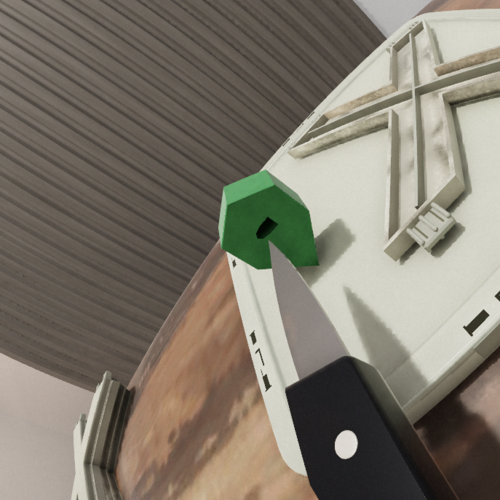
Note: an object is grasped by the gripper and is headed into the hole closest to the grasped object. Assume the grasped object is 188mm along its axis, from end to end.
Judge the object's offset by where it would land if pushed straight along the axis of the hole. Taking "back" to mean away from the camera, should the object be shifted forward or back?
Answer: back
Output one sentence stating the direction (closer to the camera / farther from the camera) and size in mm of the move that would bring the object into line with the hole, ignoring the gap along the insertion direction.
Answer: Move it 3.1 mm farther from the camera.
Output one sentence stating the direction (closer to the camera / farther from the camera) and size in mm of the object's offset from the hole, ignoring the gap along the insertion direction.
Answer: The object is 3.1 mm closer to the camera.
